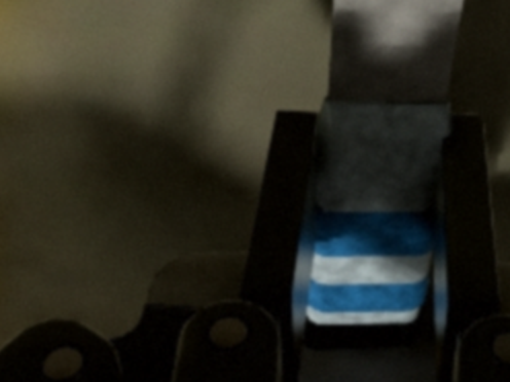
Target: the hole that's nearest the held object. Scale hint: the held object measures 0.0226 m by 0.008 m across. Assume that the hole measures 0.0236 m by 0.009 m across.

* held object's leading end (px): x=361, y=315
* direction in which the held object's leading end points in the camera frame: [-0.07, 0.78, 0.62]
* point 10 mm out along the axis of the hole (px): x=356, y=294
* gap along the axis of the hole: 4 mm
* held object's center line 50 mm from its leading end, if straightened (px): x=329, y=110
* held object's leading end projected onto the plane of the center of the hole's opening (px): x=364, y=330

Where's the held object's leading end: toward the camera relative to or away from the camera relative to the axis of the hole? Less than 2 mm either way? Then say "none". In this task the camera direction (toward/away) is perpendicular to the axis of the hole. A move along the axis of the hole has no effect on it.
none

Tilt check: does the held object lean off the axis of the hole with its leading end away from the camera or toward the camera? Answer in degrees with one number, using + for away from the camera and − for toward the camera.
3

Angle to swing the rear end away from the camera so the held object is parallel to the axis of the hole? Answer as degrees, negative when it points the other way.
3

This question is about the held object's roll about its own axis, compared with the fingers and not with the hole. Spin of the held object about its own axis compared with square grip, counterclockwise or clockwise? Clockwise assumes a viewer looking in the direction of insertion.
counterclockwise

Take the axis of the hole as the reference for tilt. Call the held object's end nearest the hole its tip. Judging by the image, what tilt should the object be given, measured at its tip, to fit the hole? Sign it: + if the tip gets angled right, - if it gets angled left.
10°

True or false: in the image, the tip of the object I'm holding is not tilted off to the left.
False

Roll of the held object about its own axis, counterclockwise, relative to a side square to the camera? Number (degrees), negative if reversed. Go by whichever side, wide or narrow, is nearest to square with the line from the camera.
10

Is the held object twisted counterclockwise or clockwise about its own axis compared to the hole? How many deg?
counterclockwise, 5°

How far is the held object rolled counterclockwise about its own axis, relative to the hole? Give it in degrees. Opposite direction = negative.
5
